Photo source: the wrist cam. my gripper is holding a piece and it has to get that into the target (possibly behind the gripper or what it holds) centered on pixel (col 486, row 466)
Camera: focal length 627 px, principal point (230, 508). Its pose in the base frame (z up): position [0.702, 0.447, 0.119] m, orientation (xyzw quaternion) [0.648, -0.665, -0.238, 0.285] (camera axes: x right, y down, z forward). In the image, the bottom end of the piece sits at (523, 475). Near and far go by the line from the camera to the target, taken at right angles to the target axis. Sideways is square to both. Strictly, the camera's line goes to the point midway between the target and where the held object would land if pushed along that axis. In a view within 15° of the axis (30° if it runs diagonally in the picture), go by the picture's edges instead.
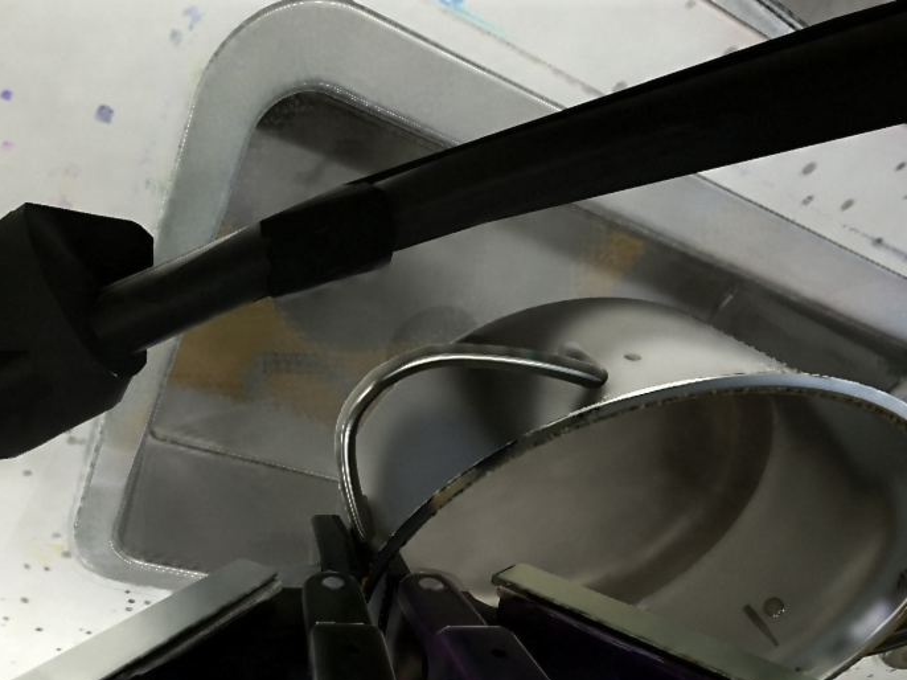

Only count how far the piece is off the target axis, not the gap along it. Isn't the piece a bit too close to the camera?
Yes
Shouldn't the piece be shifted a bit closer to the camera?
No
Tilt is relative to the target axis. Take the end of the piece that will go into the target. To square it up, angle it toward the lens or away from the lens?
Toward the lens
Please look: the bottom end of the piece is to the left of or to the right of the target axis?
Right
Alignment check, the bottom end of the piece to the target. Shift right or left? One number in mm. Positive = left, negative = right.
8.2
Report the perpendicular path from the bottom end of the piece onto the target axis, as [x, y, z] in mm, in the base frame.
[-10.6, 2.3, 0.0]
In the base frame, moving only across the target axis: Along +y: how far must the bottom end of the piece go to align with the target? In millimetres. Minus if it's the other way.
2.3
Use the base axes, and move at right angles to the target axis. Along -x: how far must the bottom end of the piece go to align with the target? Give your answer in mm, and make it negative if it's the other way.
10.6
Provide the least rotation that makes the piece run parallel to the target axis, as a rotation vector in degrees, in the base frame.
[3, -5, 0]
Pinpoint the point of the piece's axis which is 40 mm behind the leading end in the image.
(581, 565)
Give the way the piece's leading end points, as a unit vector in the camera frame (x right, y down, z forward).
[-0.01, -0.62, 0.78]
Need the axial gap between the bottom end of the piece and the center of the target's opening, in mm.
17.1 mm
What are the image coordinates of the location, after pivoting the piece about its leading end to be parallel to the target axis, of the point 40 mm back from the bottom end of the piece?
(585, 574)
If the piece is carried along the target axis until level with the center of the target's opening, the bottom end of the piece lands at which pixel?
(502, 441)
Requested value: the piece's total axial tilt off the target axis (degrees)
6.0 degrees
